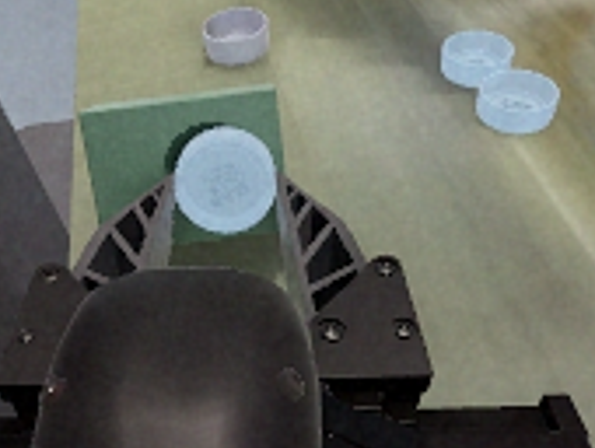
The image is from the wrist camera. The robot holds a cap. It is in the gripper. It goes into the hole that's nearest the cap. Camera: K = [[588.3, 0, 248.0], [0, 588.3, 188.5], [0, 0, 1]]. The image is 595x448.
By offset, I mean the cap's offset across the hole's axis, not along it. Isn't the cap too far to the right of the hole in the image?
Yes
